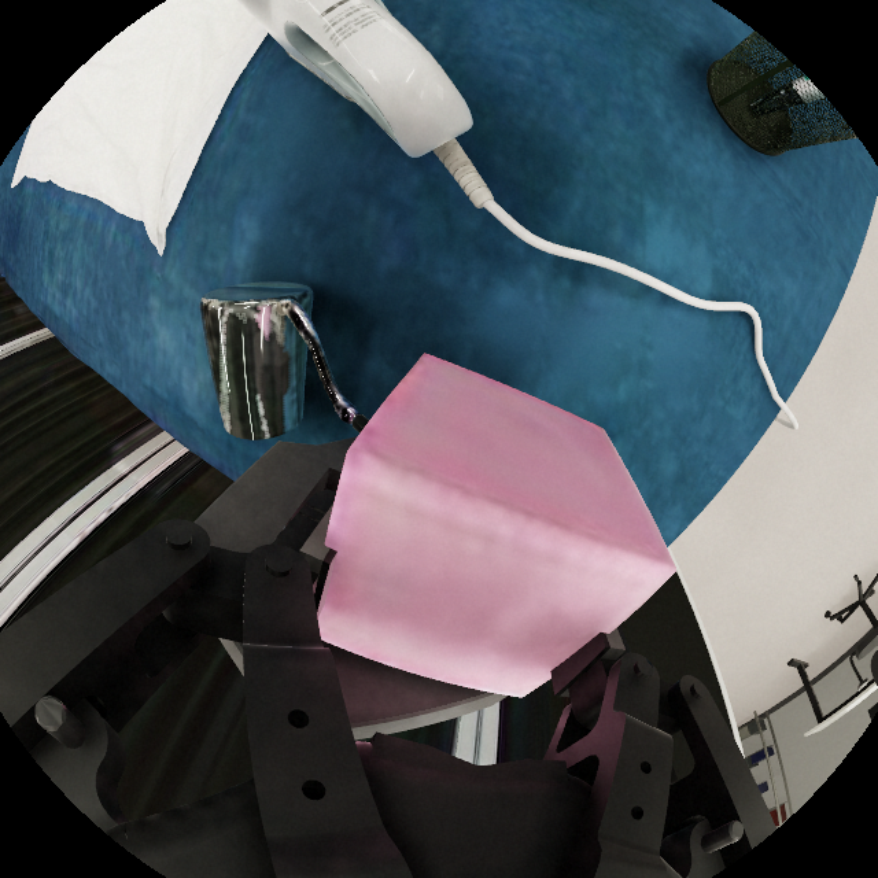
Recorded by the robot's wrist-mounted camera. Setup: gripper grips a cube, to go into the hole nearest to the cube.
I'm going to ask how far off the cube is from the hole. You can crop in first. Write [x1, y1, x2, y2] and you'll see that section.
[210, 368, 720, 878]
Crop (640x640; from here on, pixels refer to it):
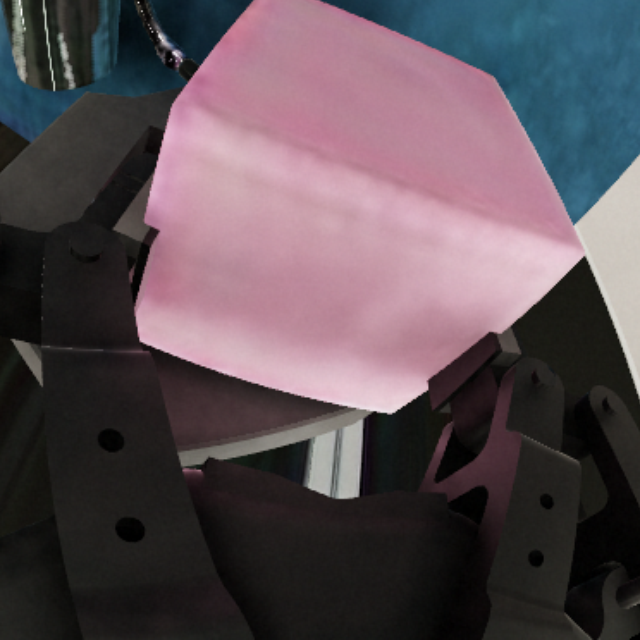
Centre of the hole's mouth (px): (210, 226)
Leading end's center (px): (283, 281)
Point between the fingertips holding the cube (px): (319, 234)
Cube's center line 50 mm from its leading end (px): (361, 154)
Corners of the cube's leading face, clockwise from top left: (202, 166), (388, 235), (391, 415), (122, 336)
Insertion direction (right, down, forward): [-0.35, 0.81, 0.47]
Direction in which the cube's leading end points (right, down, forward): [-0.34, 0.81, 0.47]
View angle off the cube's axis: 40 degrees
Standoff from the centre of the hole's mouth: 3 mm
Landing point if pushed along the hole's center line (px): (280, 286)
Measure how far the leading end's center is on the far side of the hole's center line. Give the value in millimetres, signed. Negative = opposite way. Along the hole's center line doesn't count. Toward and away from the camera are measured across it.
-9
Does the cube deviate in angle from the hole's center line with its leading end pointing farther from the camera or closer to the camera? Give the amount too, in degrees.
0 degrees
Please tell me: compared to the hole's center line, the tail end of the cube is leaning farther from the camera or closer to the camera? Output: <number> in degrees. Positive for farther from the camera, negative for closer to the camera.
0
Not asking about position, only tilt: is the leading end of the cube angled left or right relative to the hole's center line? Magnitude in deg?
0 degrees
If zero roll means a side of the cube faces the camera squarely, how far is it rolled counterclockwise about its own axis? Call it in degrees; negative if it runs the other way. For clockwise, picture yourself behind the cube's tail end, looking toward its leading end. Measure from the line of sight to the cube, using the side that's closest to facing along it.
17
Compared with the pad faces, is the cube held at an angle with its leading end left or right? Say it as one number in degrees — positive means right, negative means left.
0
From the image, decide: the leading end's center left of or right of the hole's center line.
Right
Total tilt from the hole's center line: 0 degrees
